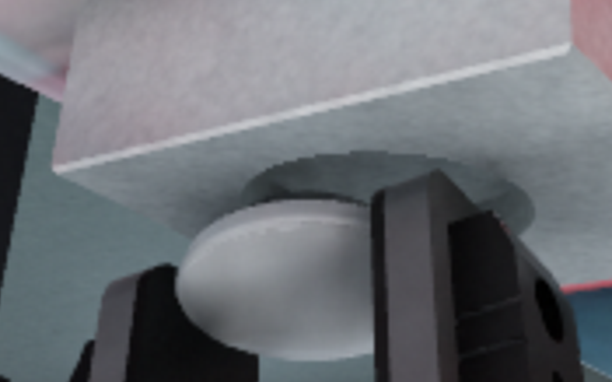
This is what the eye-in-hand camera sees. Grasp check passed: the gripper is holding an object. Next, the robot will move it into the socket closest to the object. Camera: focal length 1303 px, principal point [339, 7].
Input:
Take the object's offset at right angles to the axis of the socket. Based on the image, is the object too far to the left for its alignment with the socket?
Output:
Yes

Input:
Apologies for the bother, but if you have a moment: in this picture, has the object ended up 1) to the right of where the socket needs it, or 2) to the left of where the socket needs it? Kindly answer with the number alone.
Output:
2

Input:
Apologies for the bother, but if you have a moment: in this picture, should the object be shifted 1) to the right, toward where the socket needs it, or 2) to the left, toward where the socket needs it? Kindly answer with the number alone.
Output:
1

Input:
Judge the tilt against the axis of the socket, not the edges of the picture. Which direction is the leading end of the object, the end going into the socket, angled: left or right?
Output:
left

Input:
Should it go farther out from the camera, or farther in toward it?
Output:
Farther in toward the camera, 3.9 mm.

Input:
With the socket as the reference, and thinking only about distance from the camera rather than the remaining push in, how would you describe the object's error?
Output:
Further from the camera than the target

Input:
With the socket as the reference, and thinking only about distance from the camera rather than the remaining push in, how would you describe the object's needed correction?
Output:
Closer to the camera

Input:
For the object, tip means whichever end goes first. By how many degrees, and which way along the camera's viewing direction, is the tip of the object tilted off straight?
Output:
13.4° away from the camera

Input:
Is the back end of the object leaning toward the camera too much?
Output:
Yes

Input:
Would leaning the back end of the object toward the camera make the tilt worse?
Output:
Yes
